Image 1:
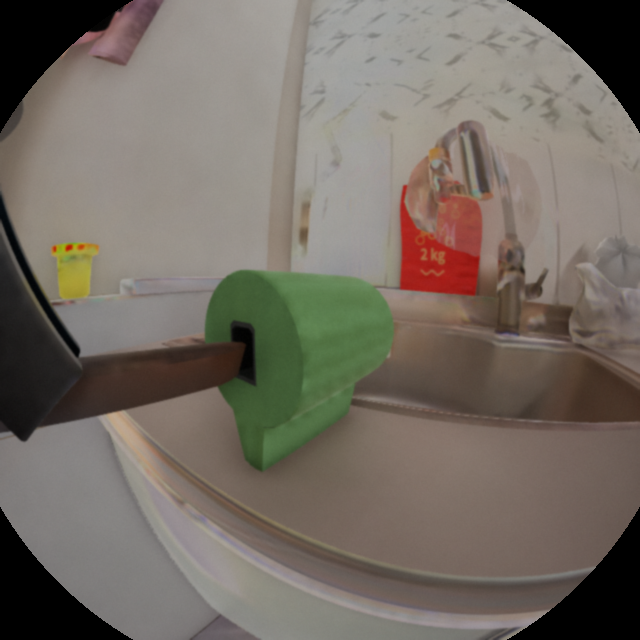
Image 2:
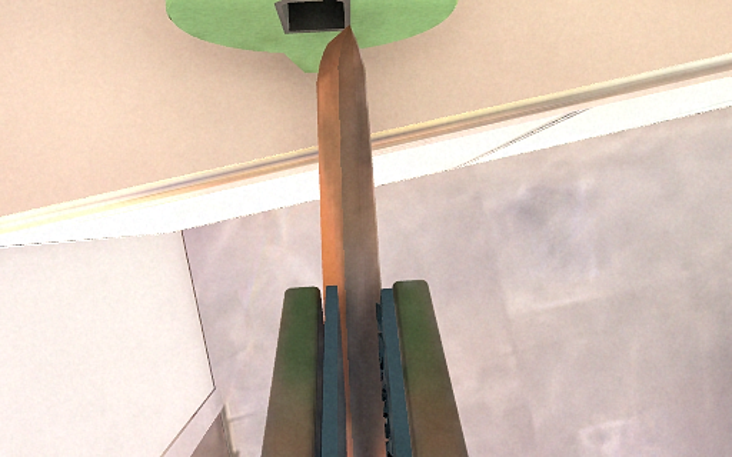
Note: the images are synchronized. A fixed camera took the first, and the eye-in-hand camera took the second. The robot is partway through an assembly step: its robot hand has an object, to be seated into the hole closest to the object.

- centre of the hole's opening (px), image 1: (242, 352)
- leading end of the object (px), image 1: (242, 358)
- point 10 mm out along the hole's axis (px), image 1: (216, 358)
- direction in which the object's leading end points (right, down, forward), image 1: [0.60, -0.06, 0.80]
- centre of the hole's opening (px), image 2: (314, 16)
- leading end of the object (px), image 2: (338, 33)
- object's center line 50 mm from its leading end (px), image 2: (353, 307)
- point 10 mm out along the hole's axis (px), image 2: (318, 71)
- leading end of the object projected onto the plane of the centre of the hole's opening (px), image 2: (337, 16)
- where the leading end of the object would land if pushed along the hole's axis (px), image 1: (250, 356)
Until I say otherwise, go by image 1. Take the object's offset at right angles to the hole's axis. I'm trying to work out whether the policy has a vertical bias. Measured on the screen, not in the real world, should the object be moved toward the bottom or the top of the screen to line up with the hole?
Top
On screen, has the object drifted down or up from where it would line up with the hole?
Down
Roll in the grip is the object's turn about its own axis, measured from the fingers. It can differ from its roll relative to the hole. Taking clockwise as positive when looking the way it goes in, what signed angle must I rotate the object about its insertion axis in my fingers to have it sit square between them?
-24°
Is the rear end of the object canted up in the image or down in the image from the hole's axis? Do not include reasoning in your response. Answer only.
up
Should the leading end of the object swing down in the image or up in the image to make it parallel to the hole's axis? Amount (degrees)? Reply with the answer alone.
up, 2 deg
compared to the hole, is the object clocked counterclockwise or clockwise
clockwise
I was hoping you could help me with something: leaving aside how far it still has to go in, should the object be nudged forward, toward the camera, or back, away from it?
back
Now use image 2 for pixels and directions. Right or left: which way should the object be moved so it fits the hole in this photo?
left
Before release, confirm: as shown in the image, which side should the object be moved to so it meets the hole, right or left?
Left
